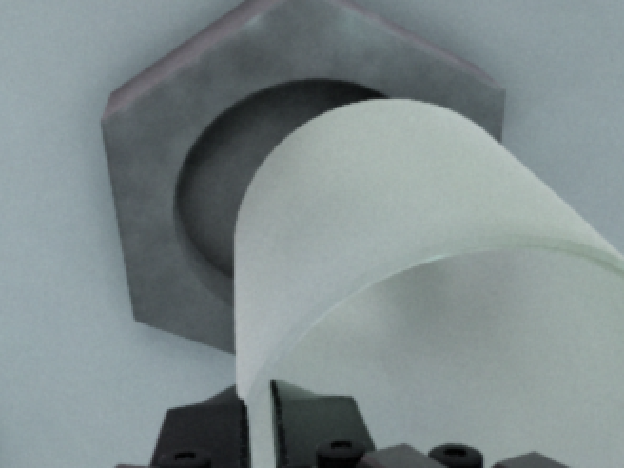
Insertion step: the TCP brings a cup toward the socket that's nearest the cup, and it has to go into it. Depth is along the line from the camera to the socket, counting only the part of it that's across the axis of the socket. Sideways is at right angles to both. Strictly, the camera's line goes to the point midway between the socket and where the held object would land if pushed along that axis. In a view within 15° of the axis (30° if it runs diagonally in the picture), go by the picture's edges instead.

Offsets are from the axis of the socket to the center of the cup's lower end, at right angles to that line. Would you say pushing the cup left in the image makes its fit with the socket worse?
No

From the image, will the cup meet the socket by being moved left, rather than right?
Yes

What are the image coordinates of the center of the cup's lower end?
(376, 231)

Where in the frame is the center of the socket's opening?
(311, 211)

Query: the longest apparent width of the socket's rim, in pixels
274

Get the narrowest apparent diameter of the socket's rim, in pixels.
241

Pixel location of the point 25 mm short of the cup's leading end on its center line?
(399, 281)

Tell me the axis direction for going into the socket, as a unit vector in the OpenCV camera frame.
[-0.10, -0.44, 0.89]

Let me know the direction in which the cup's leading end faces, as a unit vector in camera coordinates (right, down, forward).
[-0.10, -0.44, 0.89]

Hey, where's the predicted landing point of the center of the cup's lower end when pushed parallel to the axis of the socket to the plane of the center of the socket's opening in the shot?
(362, 200)
